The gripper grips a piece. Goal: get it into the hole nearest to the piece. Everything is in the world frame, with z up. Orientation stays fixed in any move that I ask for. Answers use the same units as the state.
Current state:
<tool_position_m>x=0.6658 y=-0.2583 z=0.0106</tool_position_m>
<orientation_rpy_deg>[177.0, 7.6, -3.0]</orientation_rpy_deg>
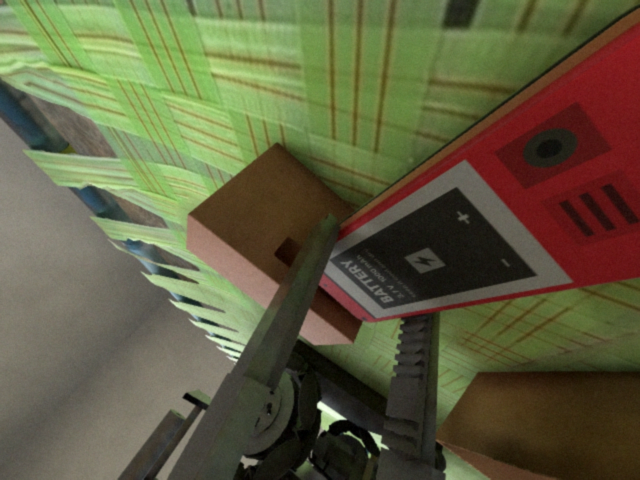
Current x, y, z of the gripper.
x=0.6658 y=-0.2583 z=0.0106

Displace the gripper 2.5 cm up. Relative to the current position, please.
x=0.0000 y=0.0000 z=0.0250
